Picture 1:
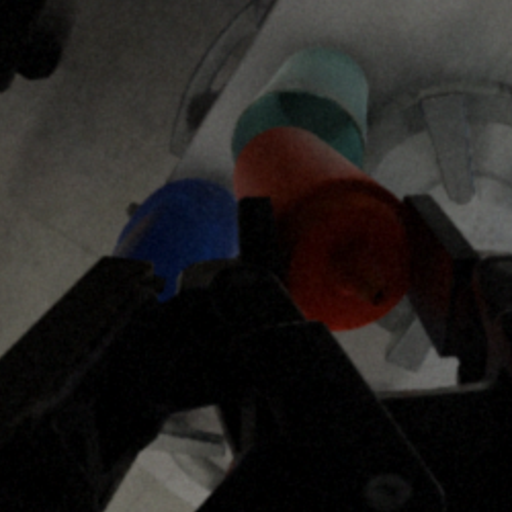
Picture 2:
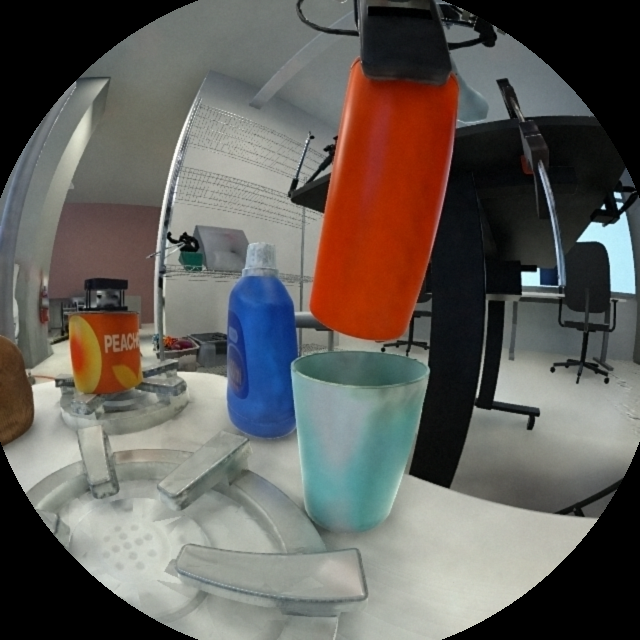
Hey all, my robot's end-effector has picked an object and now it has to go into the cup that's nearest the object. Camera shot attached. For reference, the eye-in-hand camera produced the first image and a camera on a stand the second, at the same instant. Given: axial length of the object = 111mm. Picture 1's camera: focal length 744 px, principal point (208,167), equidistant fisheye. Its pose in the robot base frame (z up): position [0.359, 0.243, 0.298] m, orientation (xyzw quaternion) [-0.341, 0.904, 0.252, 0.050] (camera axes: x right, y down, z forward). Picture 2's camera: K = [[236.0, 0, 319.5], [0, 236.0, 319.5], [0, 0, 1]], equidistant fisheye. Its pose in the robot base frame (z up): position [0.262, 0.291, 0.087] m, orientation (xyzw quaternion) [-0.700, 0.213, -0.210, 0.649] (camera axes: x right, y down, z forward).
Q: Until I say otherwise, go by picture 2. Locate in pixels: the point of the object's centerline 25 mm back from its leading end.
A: (375,243)

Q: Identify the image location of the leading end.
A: (358,315)

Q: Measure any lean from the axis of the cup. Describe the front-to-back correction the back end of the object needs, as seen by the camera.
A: Leaning away from the camera

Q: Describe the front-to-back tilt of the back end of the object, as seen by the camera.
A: Leaning toward the camera

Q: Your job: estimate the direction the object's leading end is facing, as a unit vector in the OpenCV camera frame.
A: [-0.17, 0.89, 0.43]

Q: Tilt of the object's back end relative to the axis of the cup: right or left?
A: Right

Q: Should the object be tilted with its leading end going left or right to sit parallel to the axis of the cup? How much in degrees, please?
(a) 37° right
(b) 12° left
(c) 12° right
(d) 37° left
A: c

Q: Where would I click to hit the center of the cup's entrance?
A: (360,363)

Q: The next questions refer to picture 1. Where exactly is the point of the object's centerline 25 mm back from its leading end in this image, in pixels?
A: (298,195)

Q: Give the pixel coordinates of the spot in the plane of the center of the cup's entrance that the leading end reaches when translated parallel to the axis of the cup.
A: (293,157)

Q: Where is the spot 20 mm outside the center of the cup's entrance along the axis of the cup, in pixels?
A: (288,178)

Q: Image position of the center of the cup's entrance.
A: (297,153)

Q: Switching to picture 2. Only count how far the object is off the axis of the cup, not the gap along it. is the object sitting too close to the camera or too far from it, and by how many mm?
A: too far from the camera, 1.8 mm

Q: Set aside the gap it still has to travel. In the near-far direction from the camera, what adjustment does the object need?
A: Move it nearer the camera.

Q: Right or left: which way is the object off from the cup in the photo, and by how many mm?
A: Left, 1.4 mm

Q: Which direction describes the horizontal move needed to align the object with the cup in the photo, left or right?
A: Right

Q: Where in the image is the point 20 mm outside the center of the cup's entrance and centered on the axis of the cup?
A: (362,304)

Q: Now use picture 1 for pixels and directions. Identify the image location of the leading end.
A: (284,177)

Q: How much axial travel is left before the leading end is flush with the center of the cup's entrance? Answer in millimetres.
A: 16.3 mm

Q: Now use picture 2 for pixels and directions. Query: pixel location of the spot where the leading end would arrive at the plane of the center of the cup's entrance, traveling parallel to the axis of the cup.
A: (356,362)
